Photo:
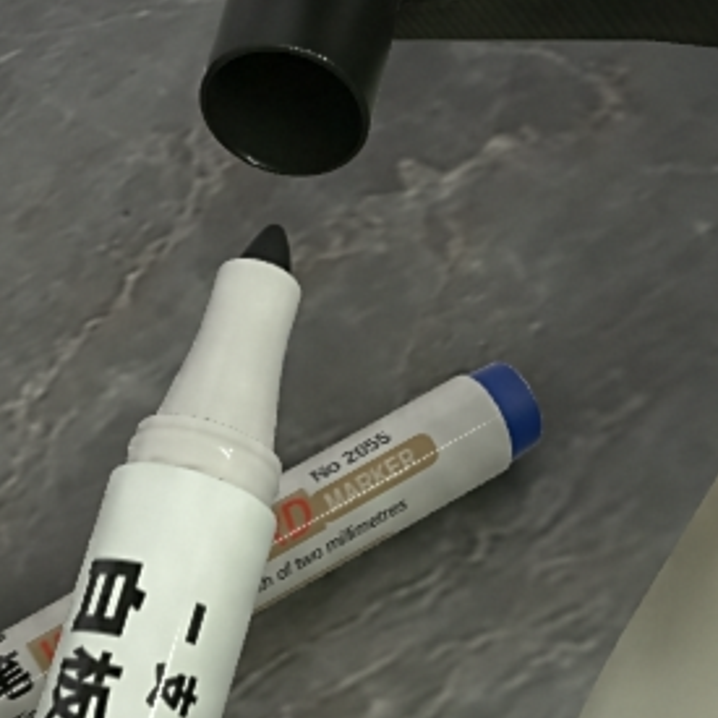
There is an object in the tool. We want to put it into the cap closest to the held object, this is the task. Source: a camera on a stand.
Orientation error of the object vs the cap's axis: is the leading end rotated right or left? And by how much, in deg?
2° right
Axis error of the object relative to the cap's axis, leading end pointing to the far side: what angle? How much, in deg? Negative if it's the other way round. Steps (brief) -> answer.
If it were straight, the object would be seen about 53° from end-on
It's seen about 62° from end-on
Its back end leans 62 - 53 = 9° to the far side, so its leading end points to the near side
Final answer: -9
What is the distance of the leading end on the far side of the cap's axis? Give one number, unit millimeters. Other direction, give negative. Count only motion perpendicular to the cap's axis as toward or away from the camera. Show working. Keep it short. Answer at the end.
Leading end at (277, 225), cap at (283, 115)
Gap along the axis ≈ 8.3 mm
Pushed straight in, it lands at (300, 141)
Its miss has a component of 20.4 px to the far side
Scale that way ≈ 8.87 px/mm
Offset = 20.4 / 8.87 = 2.3 mm
Final answer: 2.3
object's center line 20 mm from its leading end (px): (207, 456)
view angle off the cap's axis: 49°
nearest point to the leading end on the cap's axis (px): (259, 200)
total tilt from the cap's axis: 9°
